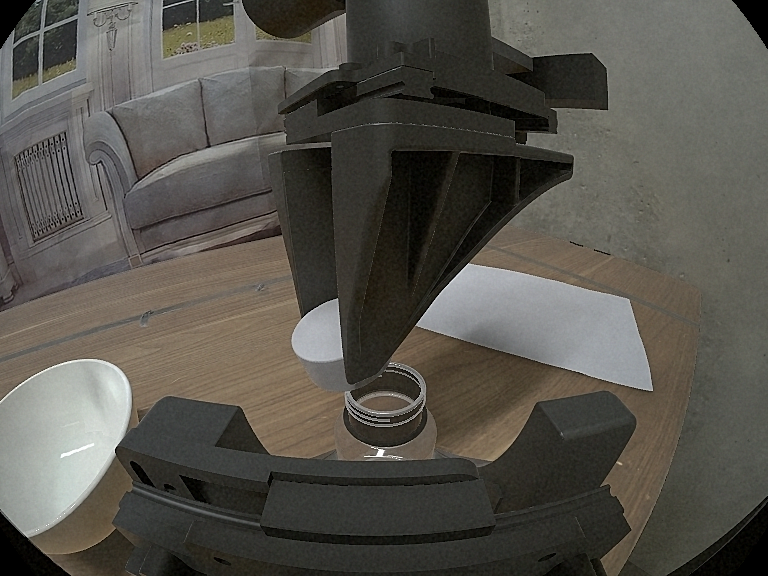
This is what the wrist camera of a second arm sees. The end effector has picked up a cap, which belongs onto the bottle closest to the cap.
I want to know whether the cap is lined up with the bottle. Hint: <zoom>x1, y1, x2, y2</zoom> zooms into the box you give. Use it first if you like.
<zoom>230, 230, 500, 500</zoom>
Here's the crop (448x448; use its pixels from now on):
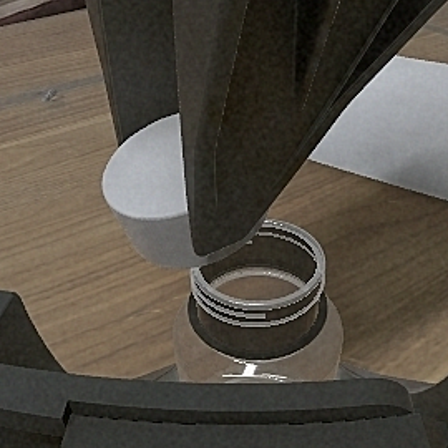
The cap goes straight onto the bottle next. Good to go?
No. Swing the cap's top 14° to the right and 9° further from the camera, pivoting on its bottom. Shift the cap 14 mm to the right and 9 mm nearer to the camera. Then guide it straight on.
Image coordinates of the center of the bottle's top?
(257, 256)
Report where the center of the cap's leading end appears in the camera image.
(198, 214)
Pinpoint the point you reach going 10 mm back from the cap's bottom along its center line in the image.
(185, 185)
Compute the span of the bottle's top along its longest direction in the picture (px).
136
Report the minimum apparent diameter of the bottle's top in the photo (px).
89
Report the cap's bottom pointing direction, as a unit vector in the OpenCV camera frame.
[0.24, 0.81, 0.54]
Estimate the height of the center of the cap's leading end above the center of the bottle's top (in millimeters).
7
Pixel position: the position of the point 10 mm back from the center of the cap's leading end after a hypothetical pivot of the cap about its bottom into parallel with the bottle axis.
(195, 180)
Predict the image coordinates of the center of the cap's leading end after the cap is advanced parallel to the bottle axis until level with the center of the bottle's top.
(200, 236)
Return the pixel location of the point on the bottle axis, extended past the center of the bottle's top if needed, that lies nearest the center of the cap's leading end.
(257, 234)
